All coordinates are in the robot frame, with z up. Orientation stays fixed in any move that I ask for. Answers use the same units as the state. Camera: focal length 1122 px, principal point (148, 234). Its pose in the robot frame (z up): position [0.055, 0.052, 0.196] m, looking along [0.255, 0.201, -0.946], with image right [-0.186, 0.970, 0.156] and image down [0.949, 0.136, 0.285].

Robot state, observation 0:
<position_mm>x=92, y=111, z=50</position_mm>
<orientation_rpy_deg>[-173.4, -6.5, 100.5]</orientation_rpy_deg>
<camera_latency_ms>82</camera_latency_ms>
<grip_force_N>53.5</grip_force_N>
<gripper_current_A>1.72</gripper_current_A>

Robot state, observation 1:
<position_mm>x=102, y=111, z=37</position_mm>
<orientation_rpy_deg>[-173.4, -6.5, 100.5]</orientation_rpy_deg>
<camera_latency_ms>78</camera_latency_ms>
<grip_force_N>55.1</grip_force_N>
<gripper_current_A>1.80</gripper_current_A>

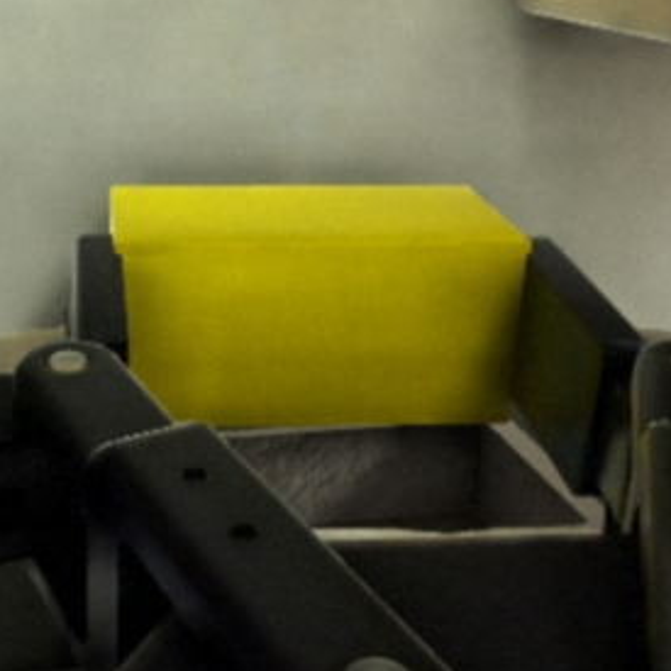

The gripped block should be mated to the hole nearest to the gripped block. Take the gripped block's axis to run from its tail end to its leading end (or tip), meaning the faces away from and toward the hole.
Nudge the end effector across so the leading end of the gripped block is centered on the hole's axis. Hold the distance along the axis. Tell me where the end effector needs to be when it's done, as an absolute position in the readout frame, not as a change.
x=102, y=113, z=52
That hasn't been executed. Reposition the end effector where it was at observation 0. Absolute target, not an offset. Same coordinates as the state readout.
x=92, y=111, z=50
